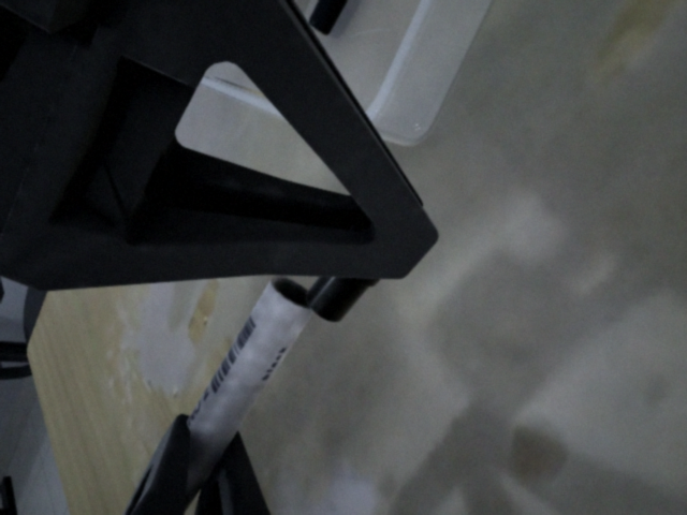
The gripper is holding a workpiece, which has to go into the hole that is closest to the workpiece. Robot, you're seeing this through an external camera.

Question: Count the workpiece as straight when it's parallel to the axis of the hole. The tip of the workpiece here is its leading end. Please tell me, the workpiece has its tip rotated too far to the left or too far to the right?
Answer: Too far to the left.
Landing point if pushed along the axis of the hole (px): [321, 310]
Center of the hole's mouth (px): [294, 291]
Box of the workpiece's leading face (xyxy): [304, 290, 342, 323]
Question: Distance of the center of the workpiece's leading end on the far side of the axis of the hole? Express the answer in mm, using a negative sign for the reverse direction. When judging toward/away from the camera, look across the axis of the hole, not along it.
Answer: -0.9
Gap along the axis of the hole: 1.2 mm
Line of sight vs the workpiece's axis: 61°
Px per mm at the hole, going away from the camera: 1.5
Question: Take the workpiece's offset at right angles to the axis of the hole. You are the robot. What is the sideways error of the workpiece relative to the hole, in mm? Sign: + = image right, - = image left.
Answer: +8.6 mm
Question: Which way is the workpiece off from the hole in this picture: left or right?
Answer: right
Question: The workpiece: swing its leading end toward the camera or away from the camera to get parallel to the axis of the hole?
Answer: Toward
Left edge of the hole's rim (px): [275, 279]
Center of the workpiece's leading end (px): [323, 306]
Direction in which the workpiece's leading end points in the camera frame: [-0.56, 0.73, 0.39]
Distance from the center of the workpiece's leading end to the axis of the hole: 8.6 mm
